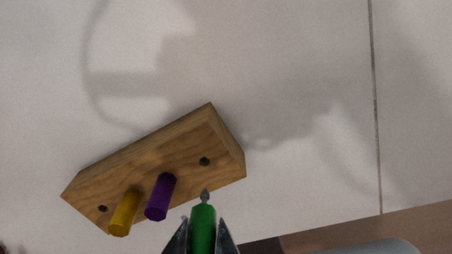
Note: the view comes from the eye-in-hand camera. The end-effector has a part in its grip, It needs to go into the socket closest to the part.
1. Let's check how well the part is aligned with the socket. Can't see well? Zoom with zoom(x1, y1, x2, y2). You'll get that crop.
zoom(130, 134, 250, 254)
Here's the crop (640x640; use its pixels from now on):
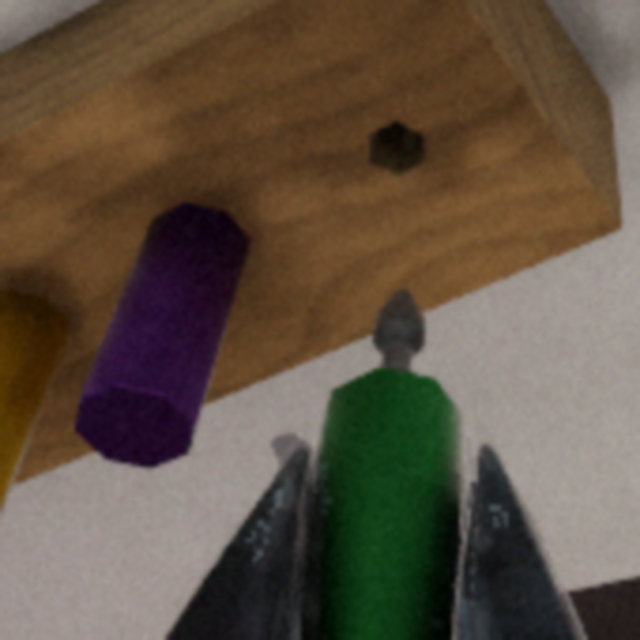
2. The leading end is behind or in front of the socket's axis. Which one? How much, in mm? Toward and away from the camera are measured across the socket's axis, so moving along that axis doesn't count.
0.3 mm behind
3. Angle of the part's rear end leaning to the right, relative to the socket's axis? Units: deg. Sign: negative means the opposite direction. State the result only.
1
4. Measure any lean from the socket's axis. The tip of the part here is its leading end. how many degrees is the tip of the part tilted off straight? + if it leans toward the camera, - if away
-6°
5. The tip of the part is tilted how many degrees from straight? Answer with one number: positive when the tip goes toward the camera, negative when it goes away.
-6°
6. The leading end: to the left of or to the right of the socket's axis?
Right
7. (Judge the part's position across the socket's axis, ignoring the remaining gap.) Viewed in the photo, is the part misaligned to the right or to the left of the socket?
Right
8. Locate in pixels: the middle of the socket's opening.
(396, 149)
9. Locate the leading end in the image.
(402, 294)
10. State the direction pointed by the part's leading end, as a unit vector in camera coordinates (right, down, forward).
[-0.02, -0.42, 0.91]
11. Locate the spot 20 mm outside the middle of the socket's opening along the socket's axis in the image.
(378, 283)
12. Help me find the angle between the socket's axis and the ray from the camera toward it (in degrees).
39
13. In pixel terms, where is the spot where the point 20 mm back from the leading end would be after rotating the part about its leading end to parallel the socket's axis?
(383, 474)
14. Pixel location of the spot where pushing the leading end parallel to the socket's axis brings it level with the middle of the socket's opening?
(417, 154)
